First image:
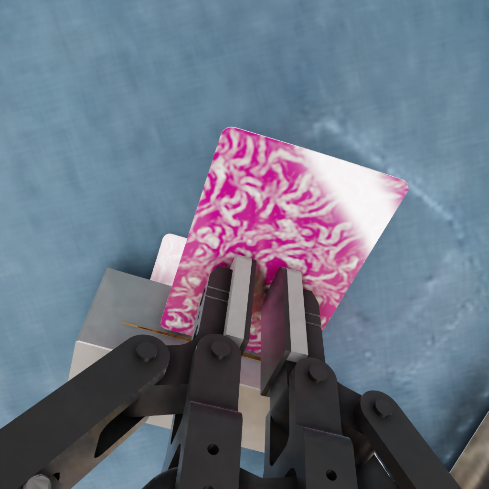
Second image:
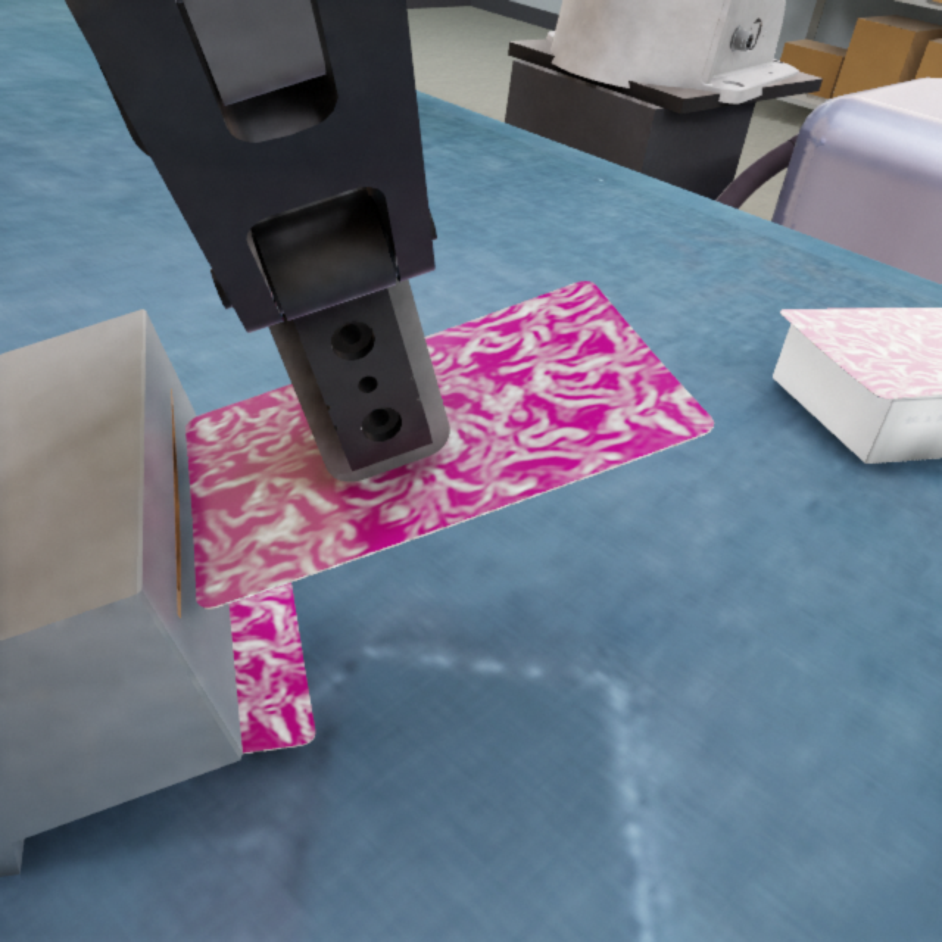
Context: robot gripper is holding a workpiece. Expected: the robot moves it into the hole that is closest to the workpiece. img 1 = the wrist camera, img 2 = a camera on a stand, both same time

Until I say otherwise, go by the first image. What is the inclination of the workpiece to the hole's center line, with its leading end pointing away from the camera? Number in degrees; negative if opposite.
1

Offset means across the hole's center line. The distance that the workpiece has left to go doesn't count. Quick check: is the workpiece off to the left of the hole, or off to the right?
It's off to the right.

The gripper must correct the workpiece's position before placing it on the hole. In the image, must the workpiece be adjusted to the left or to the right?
To the left

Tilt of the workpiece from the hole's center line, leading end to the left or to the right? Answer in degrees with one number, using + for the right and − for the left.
0
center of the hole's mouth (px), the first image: [211, 345]
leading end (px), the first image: [231, 346]
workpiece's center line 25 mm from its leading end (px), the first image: [251, 302]
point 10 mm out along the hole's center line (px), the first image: [219, 328]
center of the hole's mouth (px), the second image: [176, 487]
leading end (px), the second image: [191, 505]
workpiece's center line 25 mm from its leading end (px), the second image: [325, 458]
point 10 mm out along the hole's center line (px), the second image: [228, 469]
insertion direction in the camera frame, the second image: [-0.94, 0.32, -0.09]
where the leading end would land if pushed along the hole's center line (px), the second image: [177, 510]
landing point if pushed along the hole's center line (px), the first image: [229, 350]

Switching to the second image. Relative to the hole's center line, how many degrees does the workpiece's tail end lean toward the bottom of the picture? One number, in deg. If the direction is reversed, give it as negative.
-1
